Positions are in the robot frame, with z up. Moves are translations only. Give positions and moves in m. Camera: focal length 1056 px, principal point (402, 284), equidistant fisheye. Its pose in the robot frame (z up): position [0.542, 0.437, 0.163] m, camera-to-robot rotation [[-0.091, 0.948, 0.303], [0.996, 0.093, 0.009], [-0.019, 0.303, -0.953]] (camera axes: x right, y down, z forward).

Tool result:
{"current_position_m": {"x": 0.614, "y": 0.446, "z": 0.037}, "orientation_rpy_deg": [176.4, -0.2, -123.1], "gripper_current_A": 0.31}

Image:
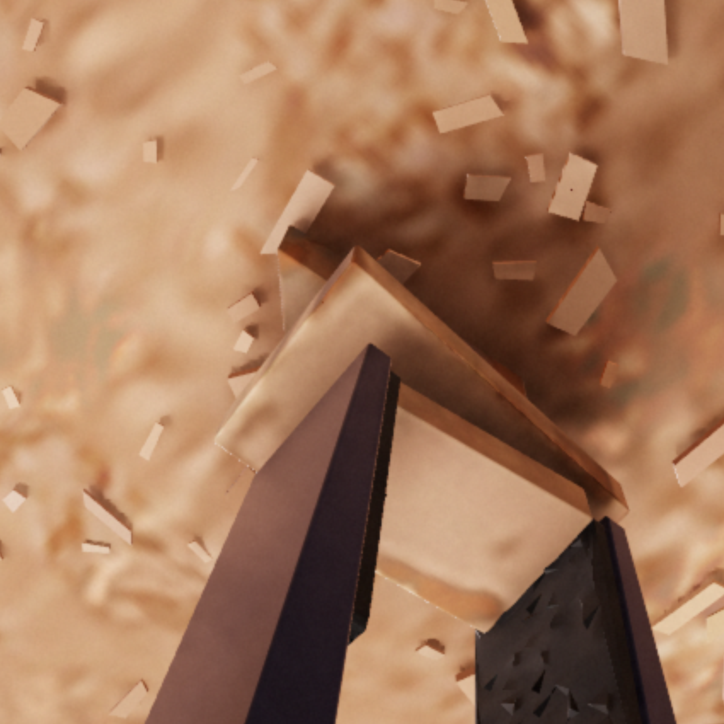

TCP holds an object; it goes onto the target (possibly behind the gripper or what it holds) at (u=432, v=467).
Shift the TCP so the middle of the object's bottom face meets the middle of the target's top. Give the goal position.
{"x": 0.612, "y": 0.445, "z": 0.034}

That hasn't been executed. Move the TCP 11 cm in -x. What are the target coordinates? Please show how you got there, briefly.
Now at {"x": 0.614, "y": 0.446, "z": 0.037}
Move by {"x": -0.110, "y": 0.000, "z": 0.000}
x: 0.614 - 0.110 = 0.504
y: 0.446 + 0.000 = 0.446
z: 0.037 + 0.000 = 0.037
Answer: {"x": 0.504, "y": 0.446, "z": 0.037}
